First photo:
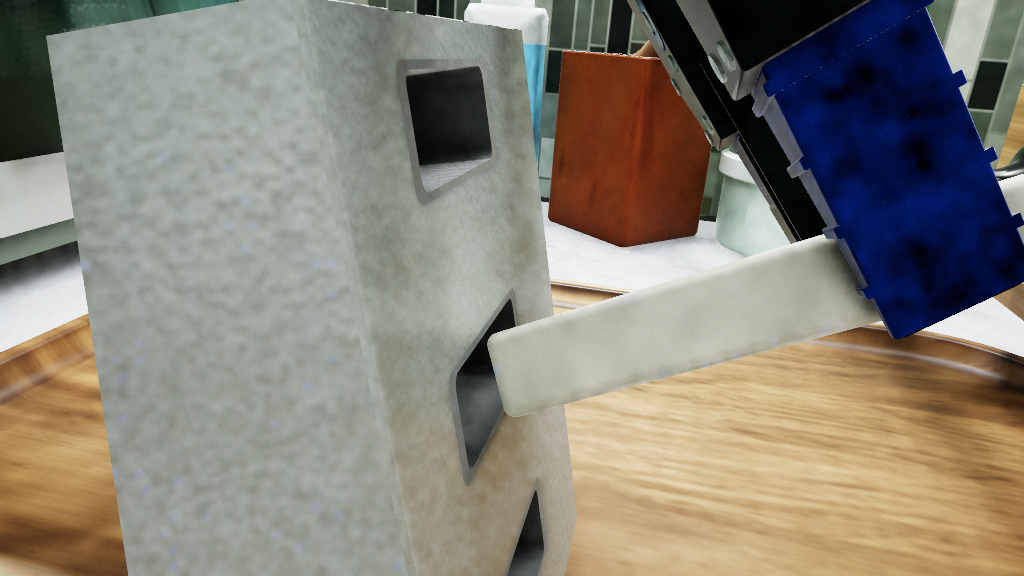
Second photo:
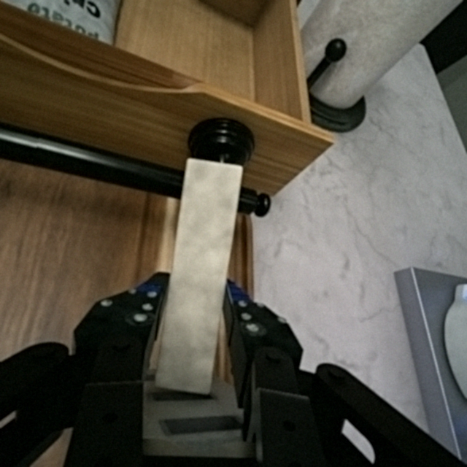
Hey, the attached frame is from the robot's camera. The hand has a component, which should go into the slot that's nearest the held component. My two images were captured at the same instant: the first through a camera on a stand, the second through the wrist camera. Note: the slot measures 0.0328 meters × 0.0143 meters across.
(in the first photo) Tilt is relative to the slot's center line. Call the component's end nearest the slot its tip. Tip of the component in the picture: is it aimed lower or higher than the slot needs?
lower
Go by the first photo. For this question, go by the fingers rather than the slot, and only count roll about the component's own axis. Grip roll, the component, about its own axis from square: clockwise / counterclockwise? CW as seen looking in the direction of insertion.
Clockwise
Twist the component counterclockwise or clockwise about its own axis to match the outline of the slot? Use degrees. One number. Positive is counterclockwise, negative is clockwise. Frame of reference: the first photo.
22
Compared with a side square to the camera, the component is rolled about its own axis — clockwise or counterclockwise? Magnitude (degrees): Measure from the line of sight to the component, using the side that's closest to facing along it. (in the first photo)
Clockwise, 1 degree
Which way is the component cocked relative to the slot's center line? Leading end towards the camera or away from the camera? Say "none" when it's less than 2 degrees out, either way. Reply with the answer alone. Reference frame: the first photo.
Away
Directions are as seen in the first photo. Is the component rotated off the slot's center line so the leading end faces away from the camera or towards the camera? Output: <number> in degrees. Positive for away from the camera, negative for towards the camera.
3
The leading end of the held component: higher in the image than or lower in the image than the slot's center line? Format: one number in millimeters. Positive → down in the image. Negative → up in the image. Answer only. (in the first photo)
0
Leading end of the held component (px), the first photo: (524, 372)
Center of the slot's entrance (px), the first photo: (493, 373)
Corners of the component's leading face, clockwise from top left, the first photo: (481, 336), (539, 335), (557, 400), (503, 420)
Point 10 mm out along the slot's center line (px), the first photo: (556, 372)
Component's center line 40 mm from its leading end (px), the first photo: (793, 296)
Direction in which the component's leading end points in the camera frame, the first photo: [-0.92, 0.29, 0.27]
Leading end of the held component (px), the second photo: (183, 386)
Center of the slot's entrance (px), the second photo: (182, 395)
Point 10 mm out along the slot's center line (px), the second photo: (184, 376)
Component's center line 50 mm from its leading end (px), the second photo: (196, 296)
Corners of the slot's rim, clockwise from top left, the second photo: (149, 392), (206, 391), (214, 399), (154, 401)
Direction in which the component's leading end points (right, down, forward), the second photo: [-0.15, 0.99, 0.00]
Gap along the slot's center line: 5 mm
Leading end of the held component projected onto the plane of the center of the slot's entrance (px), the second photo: (181, 395)
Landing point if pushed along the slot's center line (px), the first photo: (493, 372)
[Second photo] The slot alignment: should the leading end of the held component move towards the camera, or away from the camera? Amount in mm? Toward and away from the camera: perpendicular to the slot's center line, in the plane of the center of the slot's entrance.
0 mm
